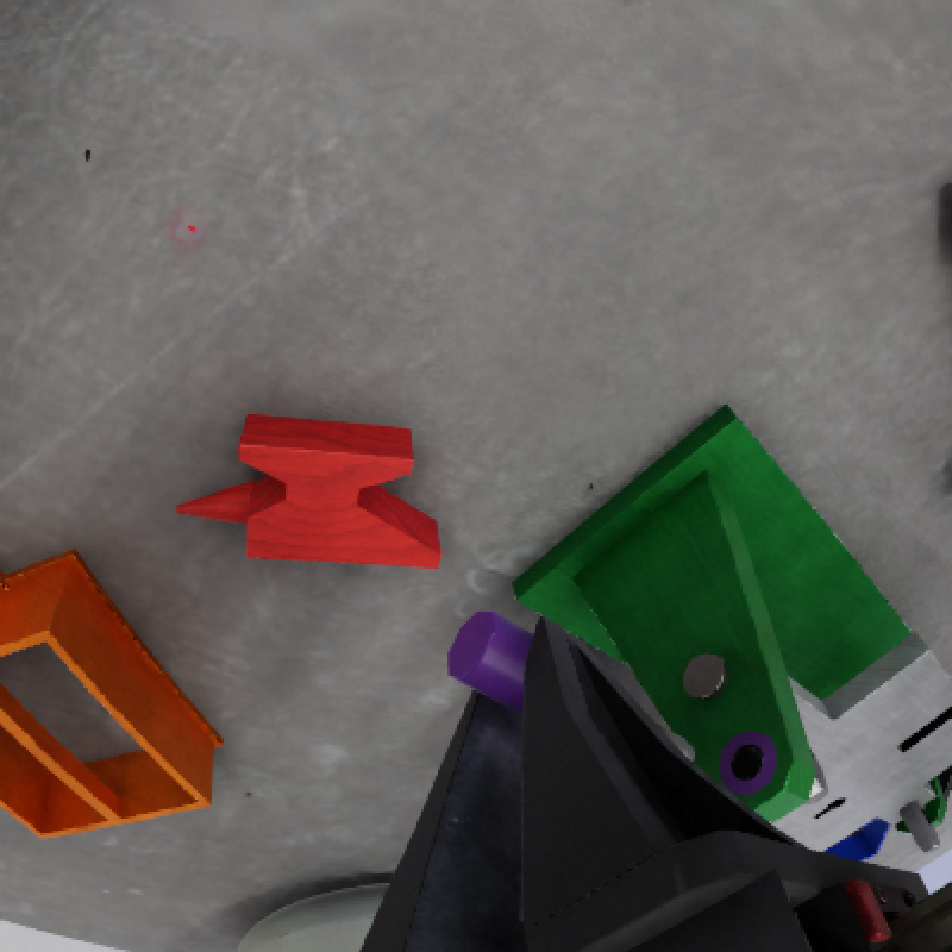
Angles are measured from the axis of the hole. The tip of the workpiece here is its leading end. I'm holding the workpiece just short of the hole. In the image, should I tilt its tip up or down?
Up

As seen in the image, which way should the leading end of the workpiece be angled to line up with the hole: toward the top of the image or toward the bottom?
top

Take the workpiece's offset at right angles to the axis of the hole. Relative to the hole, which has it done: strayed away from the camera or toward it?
toward

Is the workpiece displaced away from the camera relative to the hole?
No

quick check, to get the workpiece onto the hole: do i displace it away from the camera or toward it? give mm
away from the camera, 3 mm

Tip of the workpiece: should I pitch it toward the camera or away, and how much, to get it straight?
Away, 8°

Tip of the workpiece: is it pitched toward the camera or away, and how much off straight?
Toward, 8°

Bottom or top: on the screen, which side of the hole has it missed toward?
bottom

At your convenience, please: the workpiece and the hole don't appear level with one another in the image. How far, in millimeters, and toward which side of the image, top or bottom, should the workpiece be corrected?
Toward the top, 5 mm
